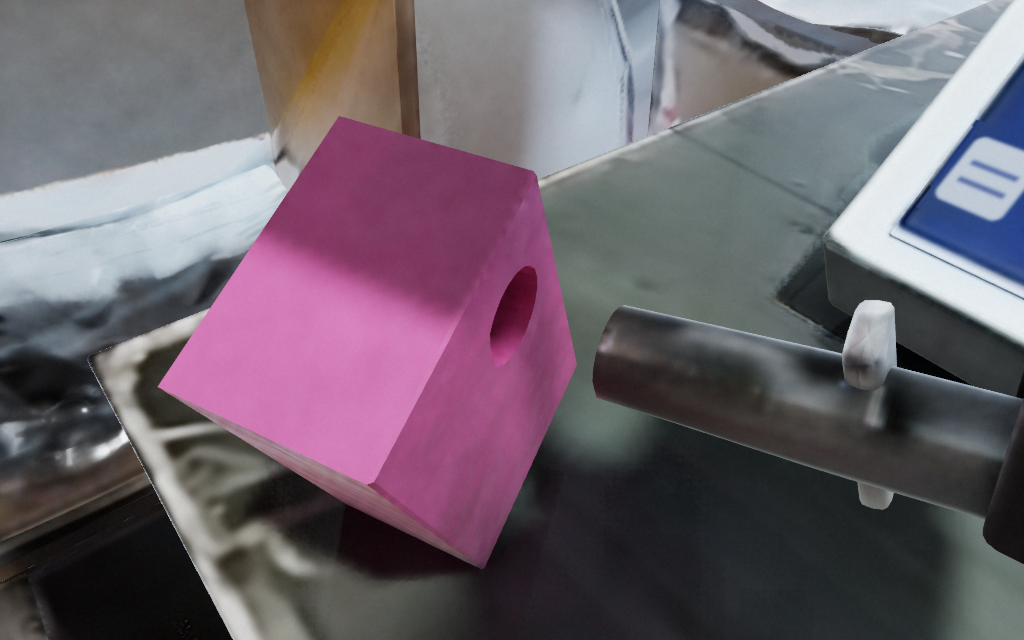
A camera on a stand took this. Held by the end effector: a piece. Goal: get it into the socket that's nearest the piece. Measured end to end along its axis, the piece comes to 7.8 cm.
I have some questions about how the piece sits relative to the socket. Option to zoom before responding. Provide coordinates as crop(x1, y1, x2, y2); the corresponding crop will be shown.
crop(370, 20, 990, 640)
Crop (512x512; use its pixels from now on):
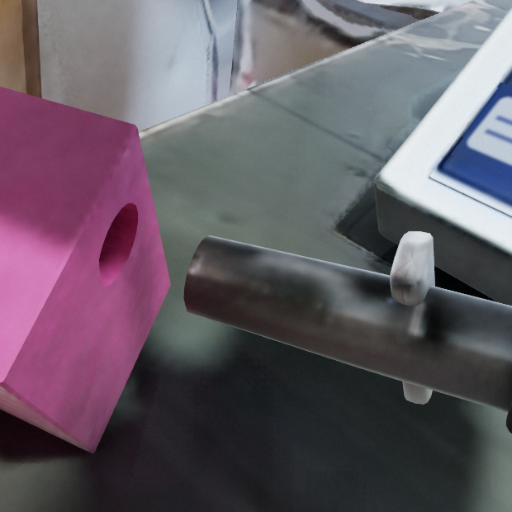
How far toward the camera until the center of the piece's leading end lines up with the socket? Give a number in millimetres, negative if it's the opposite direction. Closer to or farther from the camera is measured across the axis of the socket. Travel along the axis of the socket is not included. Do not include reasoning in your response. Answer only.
0
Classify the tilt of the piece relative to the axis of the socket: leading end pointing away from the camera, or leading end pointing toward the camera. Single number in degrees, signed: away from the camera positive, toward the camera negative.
+9
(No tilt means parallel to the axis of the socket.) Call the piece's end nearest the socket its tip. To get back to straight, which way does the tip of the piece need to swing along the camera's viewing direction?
Toward the camera
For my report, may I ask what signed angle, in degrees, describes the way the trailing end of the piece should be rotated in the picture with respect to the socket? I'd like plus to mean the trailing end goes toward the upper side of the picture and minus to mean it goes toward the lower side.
-4°
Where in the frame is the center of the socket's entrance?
[118, 245]
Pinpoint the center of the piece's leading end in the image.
[199, 274]
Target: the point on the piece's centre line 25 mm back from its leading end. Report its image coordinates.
[326, 308]
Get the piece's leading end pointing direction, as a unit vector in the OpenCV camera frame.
[-0.86, -0.23, 0.46]
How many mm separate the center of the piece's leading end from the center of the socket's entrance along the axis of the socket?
18 mm
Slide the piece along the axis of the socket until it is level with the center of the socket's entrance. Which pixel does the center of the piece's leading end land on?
[118, 245]
